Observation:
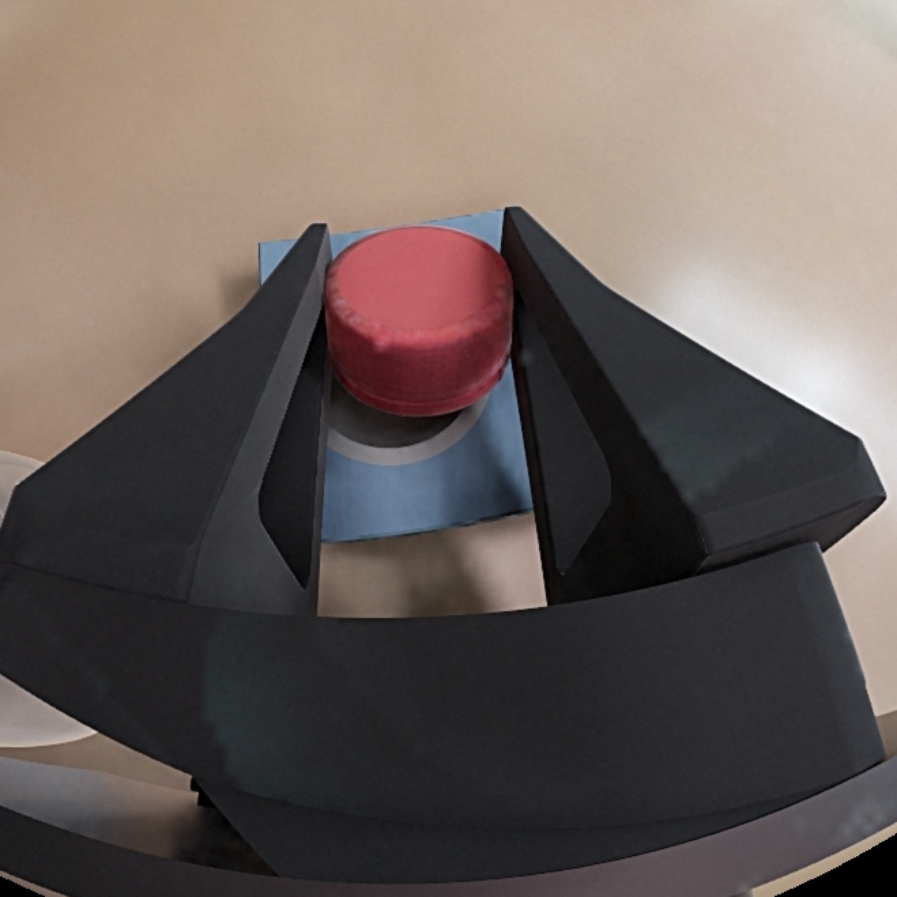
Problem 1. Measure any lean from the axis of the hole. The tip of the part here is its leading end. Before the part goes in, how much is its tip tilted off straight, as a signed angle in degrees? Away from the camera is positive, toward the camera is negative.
-26°

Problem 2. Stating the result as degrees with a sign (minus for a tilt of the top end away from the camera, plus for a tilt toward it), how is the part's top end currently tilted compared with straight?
-26°

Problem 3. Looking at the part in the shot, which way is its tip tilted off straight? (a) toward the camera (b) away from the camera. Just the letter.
a

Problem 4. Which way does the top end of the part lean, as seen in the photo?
Right

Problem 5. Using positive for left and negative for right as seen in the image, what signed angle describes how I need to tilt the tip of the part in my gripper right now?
-3°

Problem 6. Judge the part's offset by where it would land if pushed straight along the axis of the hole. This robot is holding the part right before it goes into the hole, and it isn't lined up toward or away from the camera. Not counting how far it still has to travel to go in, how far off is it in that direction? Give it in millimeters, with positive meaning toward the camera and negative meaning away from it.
+1.2 mm

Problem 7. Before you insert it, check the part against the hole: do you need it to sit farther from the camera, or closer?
Farther

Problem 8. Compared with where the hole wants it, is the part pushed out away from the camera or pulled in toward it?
Pulled in

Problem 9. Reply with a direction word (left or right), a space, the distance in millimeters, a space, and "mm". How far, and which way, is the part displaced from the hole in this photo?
right 6.2 mm
